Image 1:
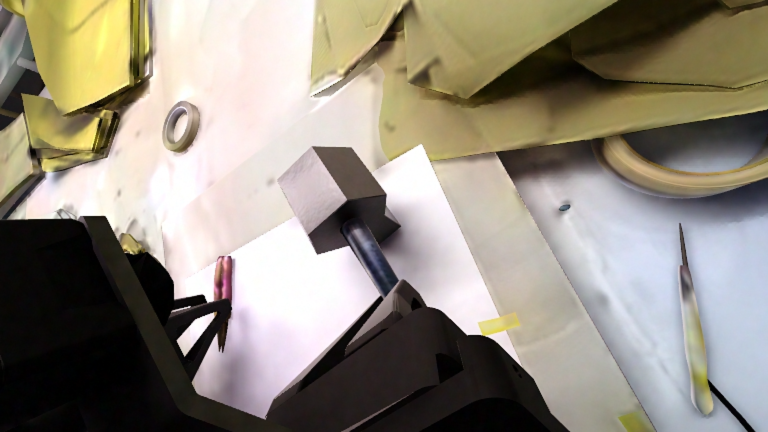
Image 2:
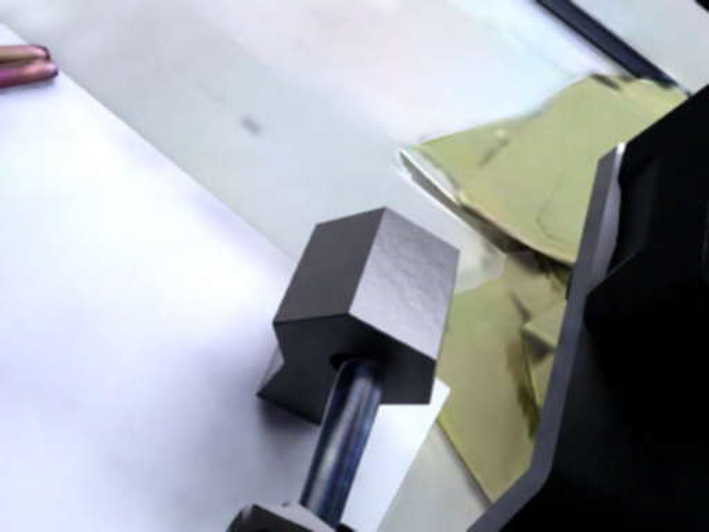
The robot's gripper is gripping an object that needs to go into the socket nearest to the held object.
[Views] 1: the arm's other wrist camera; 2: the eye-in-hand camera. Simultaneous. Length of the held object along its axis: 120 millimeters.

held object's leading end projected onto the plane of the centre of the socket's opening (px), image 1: (349, 222)
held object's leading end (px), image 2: (365, 367)
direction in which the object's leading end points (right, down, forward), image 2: [0.29, -0.75, 0.60]
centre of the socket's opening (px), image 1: (351, 226)
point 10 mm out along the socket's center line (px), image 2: (344, 392)
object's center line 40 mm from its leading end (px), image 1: (384, 277)
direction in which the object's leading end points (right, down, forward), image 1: [-0.52, -0.76, 0.38]
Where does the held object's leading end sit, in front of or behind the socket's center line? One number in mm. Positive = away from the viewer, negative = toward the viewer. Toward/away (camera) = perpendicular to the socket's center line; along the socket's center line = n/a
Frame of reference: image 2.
-4.2
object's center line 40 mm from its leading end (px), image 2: (325, 488)
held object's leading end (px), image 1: (350, 223)
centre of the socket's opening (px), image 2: (353, 366)
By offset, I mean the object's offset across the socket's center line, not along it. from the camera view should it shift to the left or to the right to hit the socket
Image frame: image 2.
to the left
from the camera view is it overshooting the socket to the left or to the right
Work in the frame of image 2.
to the right
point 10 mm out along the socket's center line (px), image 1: (358, 238)
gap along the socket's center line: 1.3 mm
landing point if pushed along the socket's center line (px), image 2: (366, 364)
